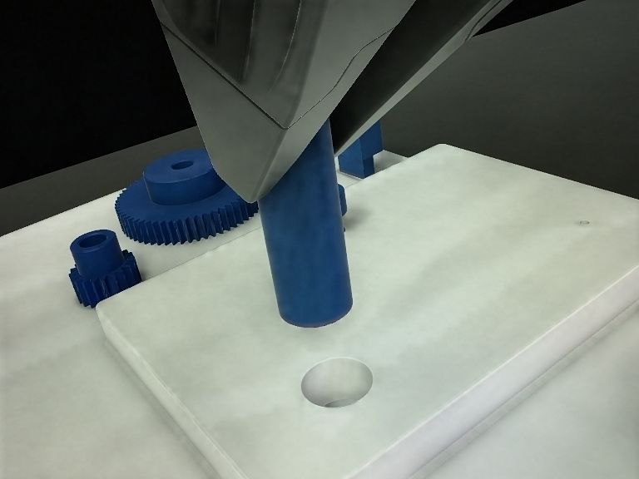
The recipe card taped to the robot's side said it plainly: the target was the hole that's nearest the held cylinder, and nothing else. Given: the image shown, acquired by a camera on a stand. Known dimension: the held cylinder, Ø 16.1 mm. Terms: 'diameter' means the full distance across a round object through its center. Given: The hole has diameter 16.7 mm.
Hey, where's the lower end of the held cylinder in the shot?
[316, 306]

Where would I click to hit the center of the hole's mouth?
[336, 380]

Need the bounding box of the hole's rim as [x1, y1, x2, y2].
[301, 357, 372, 406]

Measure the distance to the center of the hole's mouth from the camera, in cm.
15.8 cm

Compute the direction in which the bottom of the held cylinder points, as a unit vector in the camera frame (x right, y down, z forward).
[0.13, 0.87, 0.47]

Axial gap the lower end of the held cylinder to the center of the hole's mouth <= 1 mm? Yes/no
No

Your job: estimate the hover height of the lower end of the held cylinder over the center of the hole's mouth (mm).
22.5

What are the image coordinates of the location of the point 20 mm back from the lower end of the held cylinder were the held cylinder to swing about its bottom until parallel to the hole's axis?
[301, 226]

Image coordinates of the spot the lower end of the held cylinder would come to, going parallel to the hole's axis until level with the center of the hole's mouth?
[330, 385]

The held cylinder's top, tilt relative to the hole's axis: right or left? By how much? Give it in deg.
1 degree right

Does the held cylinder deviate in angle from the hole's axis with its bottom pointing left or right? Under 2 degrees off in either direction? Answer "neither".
neither

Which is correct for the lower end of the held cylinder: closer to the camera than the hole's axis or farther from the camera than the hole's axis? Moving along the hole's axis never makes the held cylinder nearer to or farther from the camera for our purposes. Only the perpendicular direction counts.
Closer

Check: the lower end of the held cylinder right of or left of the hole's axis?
Left

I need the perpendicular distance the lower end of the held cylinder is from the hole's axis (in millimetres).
1.9
